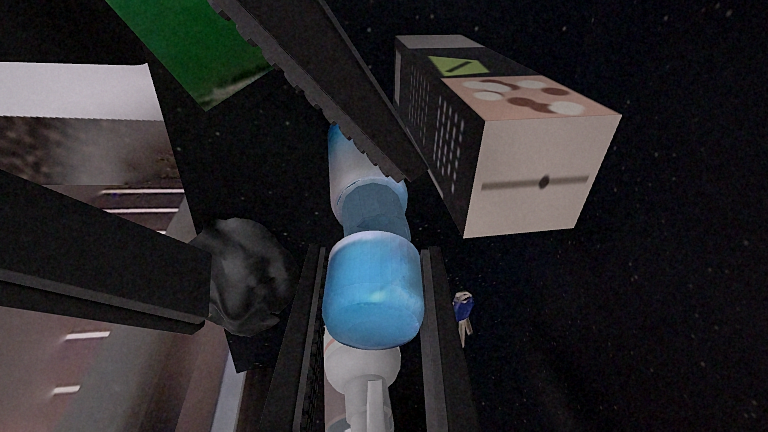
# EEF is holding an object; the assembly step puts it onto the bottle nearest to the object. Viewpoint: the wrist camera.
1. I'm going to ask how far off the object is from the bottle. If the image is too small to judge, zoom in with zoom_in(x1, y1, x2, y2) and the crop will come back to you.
zoom_in(210, 162, 480, 432)
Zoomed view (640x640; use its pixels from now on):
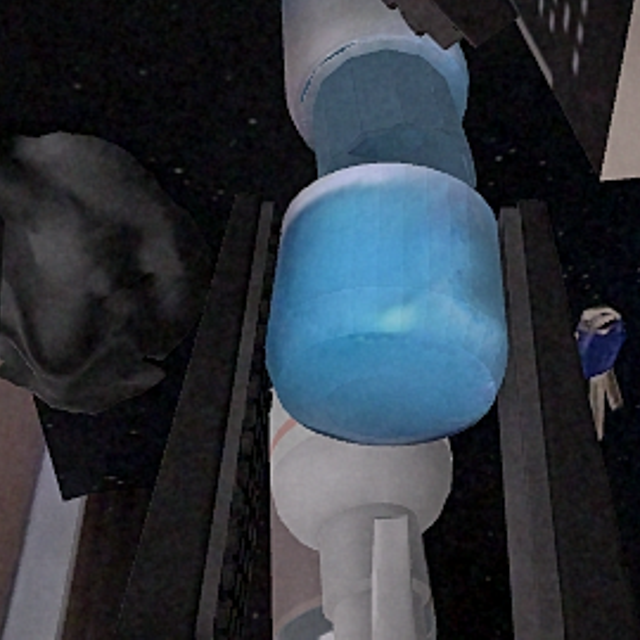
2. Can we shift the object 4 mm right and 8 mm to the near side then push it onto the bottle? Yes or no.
No. That move goes the wrong way. Swing the object's back end 9° right and 5° to the near side, pivoting on its leading end. Shift the object 4 mm right and 8 mm to the far side. Then guide it straight on.
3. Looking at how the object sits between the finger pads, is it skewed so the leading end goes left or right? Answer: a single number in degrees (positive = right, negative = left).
0
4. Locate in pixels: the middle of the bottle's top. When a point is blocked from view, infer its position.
[399, 188]
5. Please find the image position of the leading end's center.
[390, 239]
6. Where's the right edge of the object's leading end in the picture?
[498, 231]
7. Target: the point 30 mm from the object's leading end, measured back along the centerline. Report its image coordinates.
[386, 393]
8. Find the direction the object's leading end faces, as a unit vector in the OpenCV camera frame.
[0.00, -0.67, 0.74]
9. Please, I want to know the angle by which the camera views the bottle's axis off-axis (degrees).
41°
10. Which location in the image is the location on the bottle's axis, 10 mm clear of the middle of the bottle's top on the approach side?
[406, 221]
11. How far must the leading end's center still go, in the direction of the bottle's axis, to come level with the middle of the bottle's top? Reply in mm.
23 mm
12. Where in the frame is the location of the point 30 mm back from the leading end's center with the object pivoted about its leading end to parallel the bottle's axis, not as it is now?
[416, 379]
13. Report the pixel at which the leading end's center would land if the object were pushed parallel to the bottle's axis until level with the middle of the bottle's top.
[375, 161]
